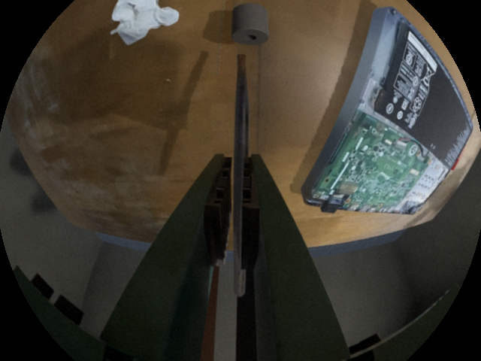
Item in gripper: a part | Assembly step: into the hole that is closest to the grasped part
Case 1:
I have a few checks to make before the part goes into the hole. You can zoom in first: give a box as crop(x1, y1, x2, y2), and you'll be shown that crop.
crop(200, 10, 310, 120)
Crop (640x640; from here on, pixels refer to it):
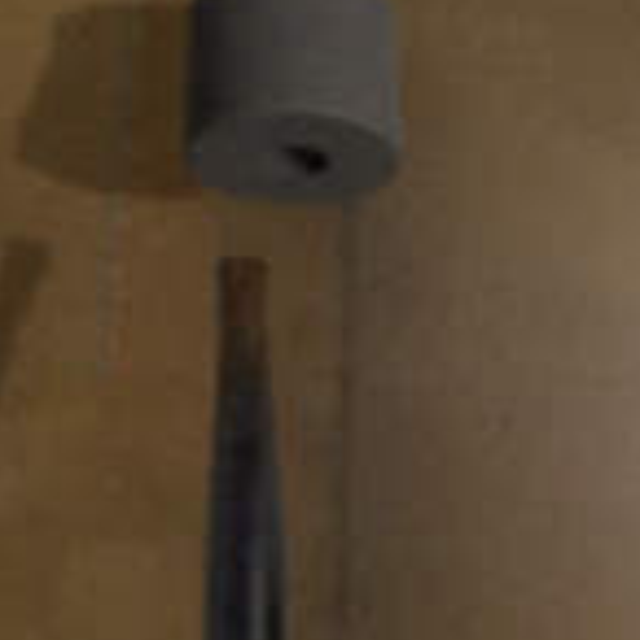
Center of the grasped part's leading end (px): (242, 269)
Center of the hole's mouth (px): (292, 162)
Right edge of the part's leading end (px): (271, 269)
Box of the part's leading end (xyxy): [213, 255, 271, 283]
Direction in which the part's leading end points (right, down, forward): [0.01, -0.99, -0.16]
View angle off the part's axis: 56.9°
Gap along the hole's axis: 1.40 cm
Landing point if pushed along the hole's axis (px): (242, 147)
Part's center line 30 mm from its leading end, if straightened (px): (241, 574)
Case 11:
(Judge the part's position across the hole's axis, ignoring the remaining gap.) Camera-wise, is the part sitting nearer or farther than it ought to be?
nearer
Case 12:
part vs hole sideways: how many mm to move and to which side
4.7 mm, right
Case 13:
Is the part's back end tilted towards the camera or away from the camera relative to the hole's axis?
Towards
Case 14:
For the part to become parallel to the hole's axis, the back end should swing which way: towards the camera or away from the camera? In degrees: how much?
Away, 10.2°
